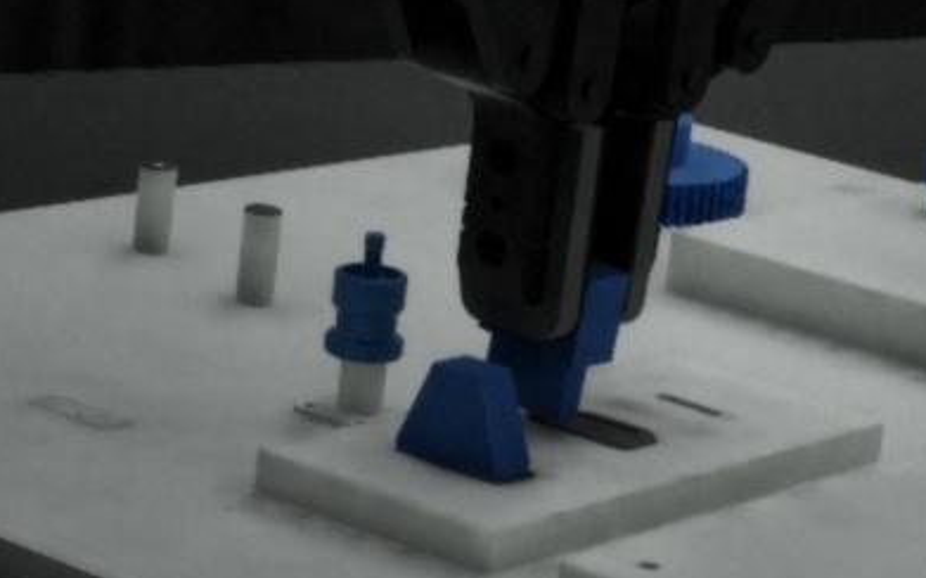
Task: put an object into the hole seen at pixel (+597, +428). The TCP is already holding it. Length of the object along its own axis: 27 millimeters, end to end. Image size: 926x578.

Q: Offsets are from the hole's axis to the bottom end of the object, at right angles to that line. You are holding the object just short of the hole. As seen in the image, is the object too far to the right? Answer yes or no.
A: No

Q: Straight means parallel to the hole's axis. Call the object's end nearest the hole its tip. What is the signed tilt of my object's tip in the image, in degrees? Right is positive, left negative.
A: -5°

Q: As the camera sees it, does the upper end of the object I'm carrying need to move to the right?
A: No

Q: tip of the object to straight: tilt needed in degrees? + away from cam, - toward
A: -3°

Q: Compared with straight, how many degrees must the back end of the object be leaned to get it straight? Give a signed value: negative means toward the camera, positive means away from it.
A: +3°
